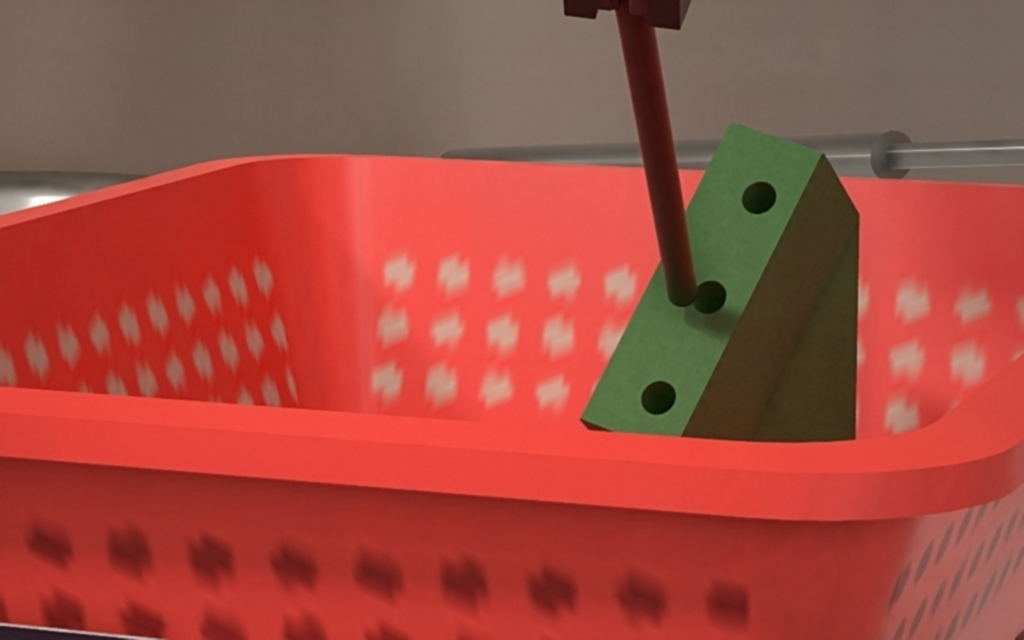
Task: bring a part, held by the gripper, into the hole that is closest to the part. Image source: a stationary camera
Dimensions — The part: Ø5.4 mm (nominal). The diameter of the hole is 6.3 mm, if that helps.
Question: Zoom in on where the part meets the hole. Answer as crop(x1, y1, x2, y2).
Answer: crop(620, 230, 790, 400)
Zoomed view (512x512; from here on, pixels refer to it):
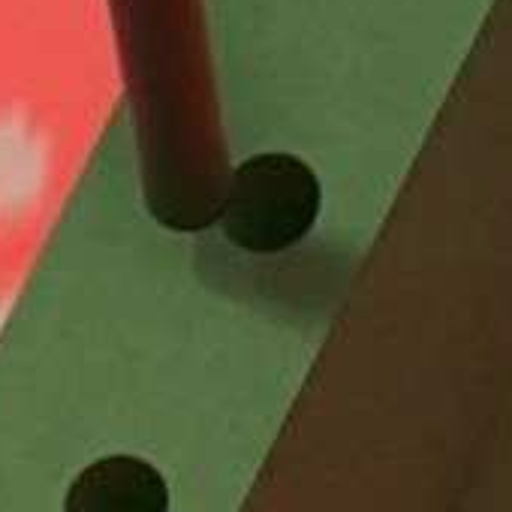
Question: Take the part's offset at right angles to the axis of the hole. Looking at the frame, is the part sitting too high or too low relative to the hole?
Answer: Too low
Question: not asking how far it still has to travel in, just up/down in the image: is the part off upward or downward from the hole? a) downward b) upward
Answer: a
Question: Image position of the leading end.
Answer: [189, 192]
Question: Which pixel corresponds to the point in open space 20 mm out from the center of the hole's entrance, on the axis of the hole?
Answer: [173, 69]
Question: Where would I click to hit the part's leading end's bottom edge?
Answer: [190, 234]
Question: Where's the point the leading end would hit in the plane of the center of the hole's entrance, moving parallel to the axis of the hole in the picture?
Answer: [217, 230]
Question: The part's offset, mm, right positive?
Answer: -3 mm
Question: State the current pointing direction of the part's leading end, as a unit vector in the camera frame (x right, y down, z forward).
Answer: [0.12, 0.41, 0.90]
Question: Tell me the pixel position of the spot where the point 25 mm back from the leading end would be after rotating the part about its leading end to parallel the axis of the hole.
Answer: [65, 22]
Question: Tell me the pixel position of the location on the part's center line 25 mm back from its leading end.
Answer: [156, 5]
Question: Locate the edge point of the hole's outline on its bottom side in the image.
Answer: [269, 252]
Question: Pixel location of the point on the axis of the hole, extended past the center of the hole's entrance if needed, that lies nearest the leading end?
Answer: [241, 163]
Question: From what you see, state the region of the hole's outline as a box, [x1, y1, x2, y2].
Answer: [216, 152, 320, 252]
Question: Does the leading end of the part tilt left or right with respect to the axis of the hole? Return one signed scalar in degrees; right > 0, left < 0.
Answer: -12
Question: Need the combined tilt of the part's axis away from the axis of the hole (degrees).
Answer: 12 degrees
